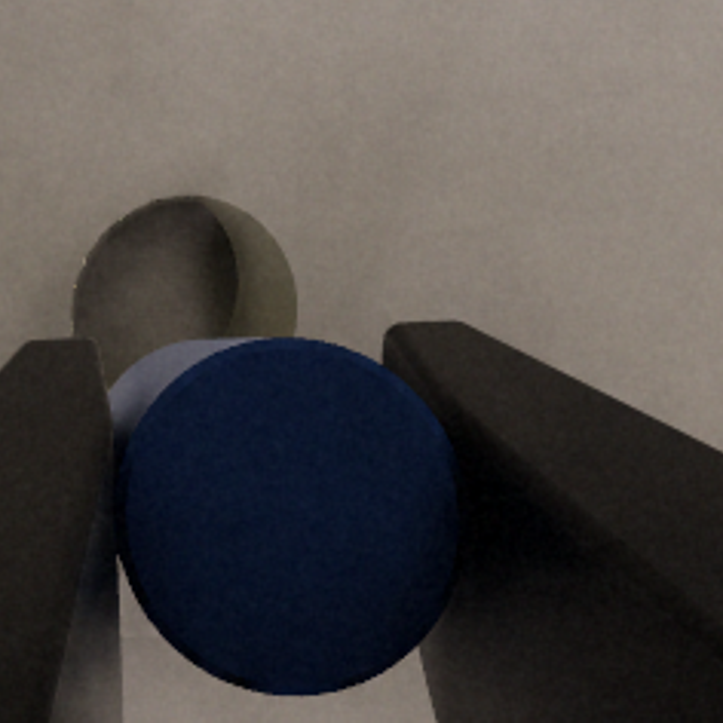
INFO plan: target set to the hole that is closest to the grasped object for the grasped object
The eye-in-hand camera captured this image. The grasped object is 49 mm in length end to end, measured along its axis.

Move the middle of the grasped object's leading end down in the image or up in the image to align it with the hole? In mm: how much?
Up, 9 mm

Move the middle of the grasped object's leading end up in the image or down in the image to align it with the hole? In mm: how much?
Up, 9 mm

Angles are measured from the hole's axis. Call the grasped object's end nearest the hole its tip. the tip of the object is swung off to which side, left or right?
right

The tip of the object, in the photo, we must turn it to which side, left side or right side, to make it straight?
left

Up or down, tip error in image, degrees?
Down 10.2°

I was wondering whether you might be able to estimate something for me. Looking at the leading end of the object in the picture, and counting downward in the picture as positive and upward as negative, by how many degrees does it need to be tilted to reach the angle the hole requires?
-10.2°

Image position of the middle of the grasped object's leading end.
[205, 455]

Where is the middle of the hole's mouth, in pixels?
[186, 312]

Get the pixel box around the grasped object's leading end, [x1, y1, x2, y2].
[90, 339, 320, 573]

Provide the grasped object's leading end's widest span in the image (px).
235 px

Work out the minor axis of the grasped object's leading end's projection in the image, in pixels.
228 px

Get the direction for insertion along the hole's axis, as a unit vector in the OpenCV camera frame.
[-0.19, -0.04, 0.98]

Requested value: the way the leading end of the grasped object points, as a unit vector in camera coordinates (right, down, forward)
[0.03, 0.14, 0.99]

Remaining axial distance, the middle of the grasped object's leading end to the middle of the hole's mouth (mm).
6 mm

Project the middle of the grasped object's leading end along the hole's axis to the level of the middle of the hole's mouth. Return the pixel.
[180, 436]
